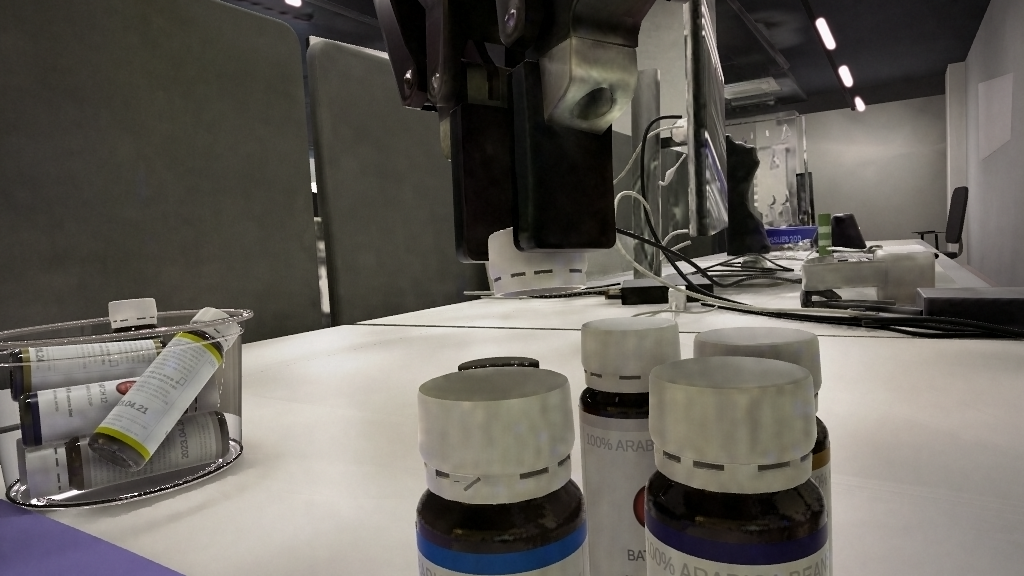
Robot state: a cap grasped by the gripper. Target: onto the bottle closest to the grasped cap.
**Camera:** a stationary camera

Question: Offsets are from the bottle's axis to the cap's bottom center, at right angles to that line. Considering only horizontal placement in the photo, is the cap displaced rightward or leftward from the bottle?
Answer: It's displaced rightward.

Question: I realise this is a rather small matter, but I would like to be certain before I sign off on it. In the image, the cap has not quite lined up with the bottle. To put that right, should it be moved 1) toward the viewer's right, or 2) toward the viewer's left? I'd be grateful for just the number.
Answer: 2

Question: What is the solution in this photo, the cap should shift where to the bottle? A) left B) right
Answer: A

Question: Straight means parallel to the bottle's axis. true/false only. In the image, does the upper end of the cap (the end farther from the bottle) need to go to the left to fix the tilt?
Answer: false

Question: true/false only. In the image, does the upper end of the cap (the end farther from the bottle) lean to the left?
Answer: true

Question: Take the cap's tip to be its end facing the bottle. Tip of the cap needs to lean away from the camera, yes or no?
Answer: Yes

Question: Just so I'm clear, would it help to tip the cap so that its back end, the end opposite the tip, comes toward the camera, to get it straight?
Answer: Yes

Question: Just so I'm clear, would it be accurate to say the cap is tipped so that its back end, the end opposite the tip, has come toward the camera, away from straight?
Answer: No
